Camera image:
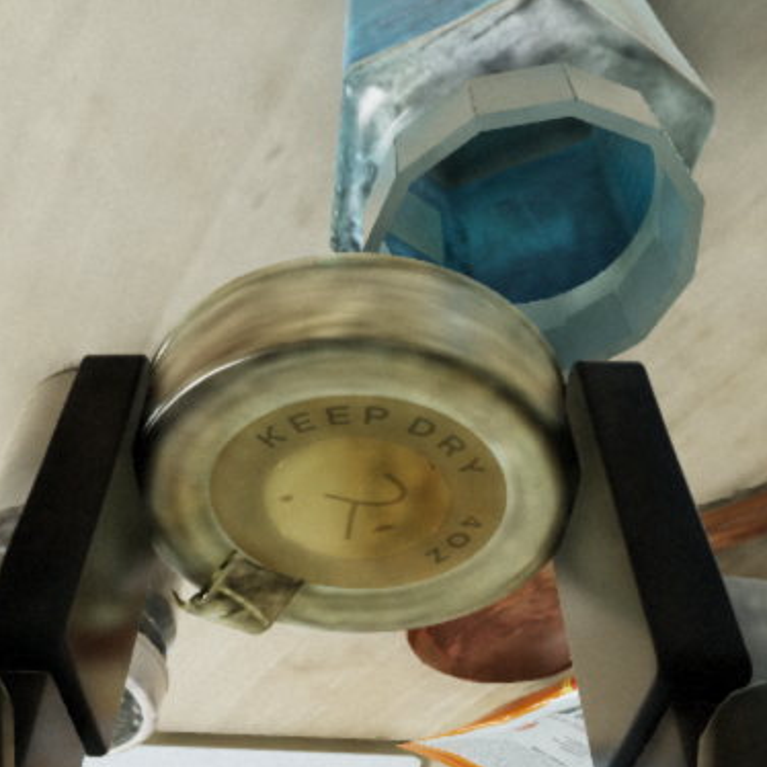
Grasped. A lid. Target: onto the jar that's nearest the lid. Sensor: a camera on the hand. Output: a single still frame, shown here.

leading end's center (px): (350, 429)
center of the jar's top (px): (528, 263)
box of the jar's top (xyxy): [366, 102, 703, 386]
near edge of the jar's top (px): (524, 102)
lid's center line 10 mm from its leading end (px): (349, 493)
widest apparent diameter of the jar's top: 349 px
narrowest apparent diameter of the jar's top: 277 px
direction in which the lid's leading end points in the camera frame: [0.07, -0.70, 0.71]
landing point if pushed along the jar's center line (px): (353, 309)
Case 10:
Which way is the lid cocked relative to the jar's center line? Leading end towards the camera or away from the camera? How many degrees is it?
1.1° towards
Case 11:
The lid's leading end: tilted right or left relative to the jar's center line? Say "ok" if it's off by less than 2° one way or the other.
ok
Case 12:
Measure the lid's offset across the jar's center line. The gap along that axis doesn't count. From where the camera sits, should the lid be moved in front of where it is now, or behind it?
in front
